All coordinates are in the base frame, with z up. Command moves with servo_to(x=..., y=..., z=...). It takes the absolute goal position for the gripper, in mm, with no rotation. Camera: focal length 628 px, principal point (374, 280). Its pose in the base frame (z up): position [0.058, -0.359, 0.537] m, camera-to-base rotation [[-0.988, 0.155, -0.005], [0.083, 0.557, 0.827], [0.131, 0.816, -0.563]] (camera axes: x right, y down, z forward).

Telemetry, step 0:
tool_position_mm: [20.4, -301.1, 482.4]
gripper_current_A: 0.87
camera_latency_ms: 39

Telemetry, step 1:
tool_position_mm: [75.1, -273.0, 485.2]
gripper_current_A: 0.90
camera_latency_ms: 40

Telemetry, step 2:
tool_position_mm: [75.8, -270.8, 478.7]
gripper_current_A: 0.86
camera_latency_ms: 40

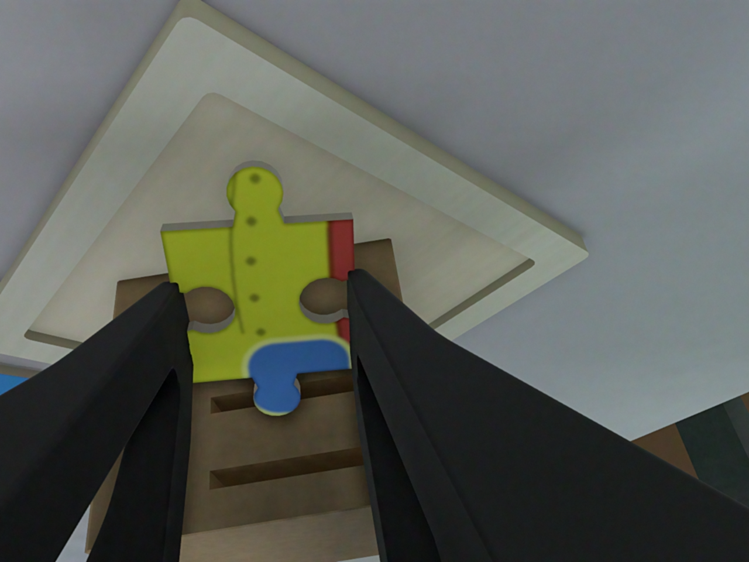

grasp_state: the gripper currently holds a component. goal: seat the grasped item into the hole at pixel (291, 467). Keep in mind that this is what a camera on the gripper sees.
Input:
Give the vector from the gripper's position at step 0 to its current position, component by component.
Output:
[55.4, 30.3, -3.7]
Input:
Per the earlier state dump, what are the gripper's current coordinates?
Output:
[75.8, -270.8, 478.7]
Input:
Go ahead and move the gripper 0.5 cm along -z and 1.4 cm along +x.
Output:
servo_to(x=89.8, y=-270.8, z=473.7)
